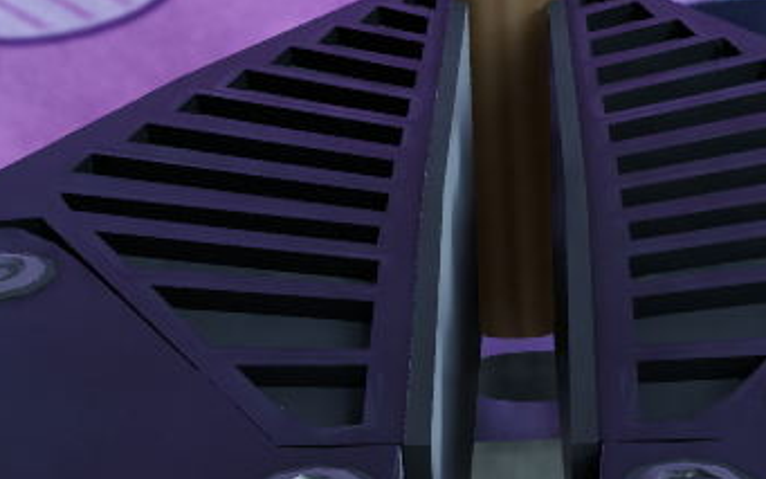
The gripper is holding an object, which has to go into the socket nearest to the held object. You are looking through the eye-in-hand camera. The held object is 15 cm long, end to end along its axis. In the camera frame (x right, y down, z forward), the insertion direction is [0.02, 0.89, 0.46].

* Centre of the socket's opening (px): [542, 375]
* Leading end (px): [517, 330]
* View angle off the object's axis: 63.9°
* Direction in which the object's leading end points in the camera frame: [0.02, 0.90, 0.44]
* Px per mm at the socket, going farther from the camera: 6.4
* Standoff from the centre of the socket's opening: 3 mm
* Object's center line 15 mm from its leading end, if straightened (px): [511, 142]
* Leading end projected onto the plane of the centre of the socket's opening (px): [518, 365]
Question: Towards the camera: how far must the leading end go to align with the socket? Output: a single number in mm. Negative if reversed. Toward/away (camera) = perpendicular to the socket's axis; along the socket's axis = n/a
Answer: 2
